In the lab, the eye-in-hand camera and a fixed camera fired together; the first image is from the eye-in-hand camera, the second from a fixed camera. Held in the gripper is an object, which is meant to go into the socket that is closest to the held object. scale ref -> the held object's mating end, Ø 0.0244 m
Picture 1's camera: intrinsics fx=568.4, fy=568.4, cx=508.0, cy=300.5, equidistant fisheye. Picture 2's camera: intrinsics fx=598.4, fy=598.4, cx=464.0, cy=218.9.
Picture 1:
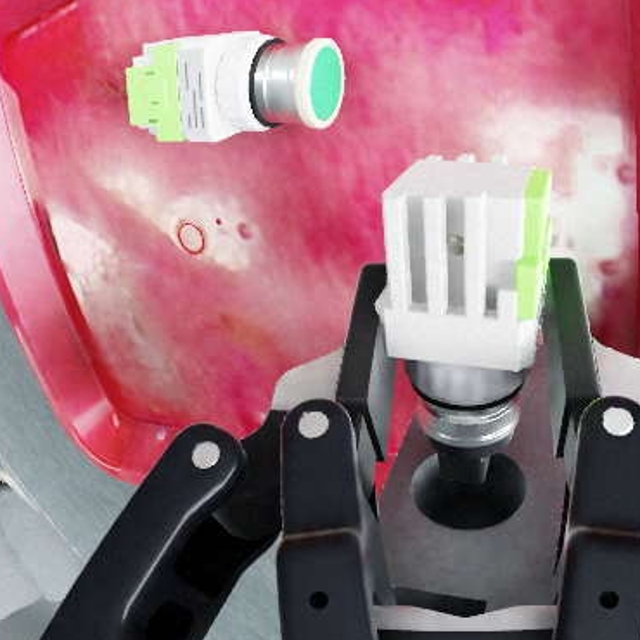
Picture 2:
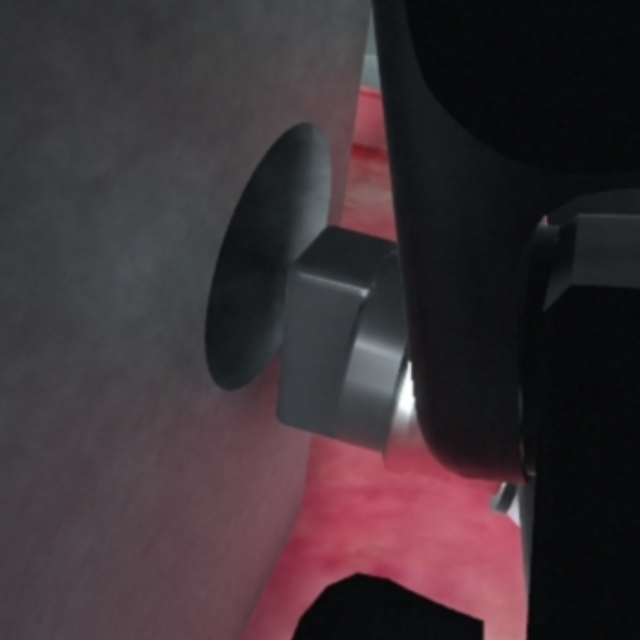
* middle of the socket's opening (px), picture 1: [468, 485]
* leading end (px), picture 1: [469, 453]
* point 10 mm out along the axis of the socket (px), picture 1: [467, 456]
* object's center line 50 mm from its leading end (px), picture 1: [466, 276]
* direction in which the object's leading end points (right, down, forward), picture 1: [-0.03, 0.87, 0.50]
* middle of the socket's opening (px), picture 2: [279, 255]
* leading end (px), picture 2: [299, 321]
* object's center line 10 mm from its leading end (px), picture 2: [384, 345]
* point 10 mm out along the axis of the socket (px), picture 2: [371, 280]
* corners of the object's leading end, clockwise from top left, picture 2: [327, 218], [310, 364], [270, 426], [283, 264]
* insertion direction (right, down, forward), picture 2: [-0.96, -0.26, 0.06]
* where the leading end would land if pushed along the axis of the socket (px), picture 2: [279, 316]
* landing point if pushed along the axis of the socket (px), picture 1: [469, 459]
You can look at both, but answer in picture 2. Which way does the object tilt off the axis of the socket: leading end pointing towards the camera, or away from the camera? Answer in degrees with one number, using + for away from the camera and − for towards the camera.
1
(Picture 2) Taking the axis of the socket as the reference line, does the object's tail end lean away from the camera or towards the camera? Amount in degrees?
towards, 1 degree
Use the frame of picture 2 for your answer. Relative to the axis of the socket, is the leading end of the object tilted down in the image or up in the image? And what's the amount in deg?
0 degrees
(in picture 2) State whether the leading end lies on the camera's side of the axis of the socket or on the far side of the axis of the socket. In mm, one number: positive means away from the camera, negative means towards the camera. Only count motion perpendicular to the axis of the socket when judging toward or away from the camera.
6
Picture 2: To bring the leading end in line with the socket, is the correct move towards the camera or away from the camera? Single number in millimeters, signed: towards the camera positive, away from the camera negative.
6
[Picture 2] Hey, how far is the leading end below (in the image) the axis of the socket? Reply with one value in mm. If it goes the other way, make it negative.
6
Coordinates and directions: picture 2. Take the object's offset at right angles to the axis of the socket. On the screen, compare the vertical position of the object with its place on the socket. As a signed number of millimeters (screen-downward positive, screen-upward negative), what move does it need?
-6 mm
